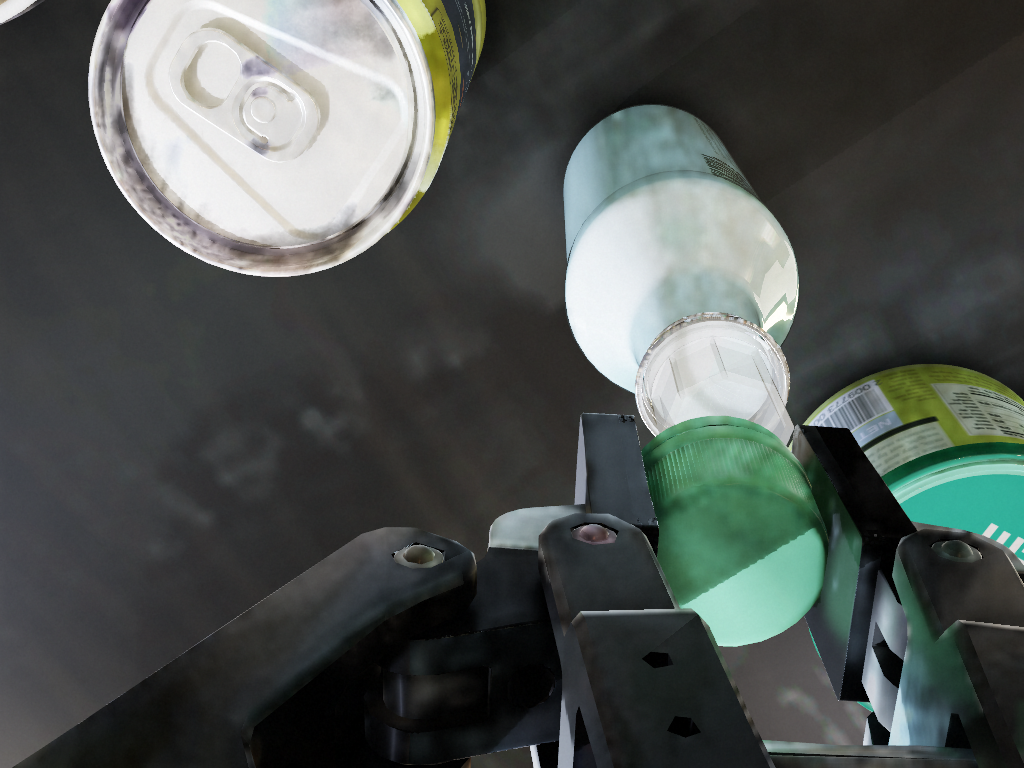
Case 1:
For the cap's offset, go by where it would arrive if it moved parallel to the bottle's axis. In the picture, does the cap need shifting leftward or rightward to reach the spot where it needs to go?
It needs shifting rightward.

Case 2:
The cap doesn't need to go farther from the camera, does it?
Yes, it does.

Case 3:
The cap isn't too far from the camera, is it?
No, it isn't.
